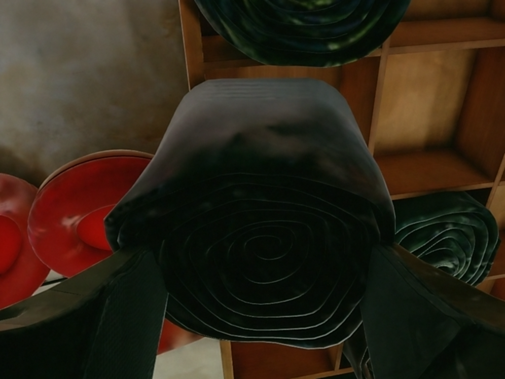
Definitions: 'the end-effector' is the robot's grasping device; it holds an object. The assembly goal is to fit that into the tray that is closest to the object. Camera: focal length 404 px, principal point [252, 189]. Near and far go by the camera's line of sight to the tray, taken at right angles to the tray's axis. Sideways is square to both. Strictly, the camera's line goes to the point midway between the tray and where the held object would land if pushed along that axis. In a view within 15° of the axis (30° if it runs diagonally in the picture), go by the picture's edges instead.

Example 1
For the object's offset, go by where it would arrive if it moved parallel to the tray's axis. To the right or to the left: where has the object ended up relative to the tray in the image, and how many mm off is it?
To the left, 17.3 mm
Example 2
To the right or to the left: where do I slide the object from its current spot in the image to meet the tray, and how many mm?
To the right, 17.3 mm
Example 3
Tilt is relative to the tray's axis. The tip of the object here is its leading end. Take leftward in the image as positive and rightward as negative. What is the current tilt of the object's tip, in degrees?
-11°
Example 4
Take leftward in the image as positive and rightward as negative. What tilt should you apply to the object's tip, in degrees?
11°
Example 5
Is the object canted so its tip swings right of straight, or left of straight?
Right
